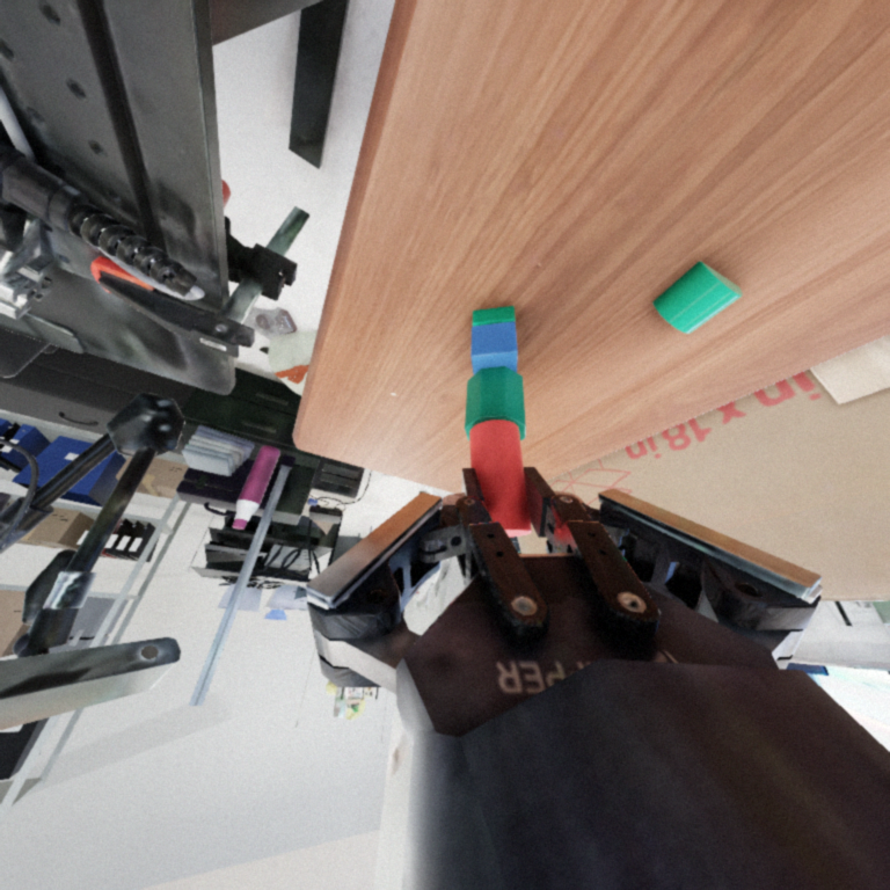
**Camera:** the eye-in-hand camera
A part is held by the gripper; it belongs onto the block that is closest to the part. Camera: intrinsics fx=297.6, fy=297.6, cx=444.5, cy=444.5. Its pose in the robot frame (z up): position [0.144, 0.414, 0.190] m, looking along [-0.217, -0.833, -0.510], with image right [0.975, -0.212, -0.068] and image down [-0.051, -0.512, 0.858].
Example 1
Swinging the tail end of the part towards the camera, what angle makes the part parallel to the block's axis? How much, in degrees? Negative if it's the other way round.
7
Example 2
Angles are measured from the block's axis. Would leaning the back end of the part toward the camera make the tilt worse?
No
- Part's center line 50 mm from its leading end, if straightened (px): [495, 510]
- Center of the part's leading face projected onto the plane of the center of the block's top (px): [493, 426]
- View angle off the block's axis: 57°
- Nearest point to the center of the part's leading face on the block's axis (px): [495, 438]
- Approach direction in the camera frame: [0.07, -0.86, 0.51]
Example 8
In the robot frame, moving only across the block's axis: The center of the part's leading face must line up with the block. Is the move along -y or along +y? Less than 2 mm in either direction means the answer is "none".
-y
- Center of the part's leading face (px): [493, 431]
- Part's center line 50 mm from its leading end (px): [501, 513]
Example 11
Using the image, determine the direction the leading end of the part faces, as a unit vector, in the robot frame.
[-0.05, 0.12, -0.99]
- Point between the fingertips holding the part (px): [497, 483]
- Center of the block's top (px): [495, 434]
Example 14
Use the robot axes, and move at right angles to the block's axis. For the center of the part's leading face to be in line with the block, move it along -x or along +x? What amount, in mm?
0 mm
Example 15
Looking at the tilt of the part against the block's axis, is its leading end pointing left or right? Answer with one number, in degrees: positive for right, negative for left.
-3
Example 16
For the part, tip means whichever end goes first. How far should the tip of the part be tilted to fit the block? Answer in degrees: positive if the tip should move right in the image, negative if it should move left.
+3°
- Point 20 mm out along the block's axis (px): [495, 461]
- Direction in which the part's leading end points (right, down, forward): [-0.01, -0.91, 0.41]
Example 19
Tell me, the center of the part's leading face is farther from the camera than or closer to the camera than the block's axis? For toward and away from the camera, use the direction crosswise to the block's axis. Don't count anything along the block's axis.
Closer
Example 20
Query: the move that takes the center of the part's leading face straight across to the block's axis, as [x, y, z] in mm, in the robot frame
[0.4, -8.5, 0.0]
